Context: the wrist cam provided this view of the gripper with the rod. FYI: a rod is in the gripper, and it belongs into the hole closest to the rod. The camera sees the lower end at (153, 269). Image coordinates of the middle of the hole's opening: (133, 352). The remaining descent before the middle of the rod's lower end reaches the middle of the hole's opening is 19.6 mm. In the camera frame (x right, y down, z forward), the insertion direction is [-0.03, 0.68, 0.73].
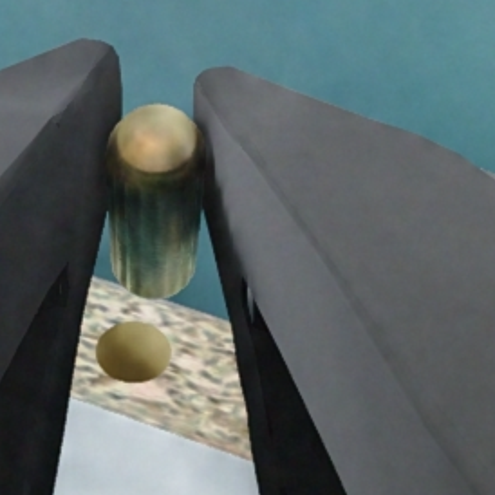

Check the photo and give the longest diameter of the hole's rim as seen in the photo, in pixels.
76
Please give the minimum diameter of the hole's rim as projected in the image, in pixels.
62
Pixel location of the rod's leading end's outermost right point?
(192, 270)
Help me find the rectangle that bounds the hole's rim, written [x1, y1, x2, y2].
[95, 321, 171, 383]
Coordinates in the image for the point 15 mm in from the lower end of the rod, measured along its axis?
(155, 195)
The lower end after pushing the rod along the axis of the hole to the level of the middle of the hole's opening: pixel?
(150, 390)
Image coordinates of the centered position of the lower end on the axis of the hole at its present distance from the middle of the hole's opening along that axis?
(134, 229)
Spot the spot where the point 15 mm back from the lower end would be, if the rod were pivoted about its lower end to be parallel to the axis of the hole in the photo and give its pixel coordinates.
(156, 155)
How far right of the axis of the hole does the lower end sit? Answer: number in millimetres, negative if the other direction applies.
1.8
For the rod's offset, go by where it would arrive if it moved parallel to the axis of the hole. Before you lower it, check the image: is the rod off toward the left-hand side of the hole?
No
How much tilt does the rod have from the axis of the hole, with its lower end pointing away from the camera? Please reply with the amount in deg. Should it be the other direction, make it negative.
16
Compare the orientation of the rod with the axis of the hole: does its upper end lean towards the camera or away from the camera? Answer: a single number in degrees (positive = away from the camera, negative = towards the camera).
-16
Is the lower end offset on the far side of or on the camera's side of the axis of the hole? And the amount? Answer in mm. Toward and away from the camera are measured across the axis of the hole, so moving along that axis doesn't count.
4.9 mm to the camera's side
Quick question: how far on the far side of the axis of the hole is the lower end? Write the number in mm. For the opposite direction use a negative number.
-4.9
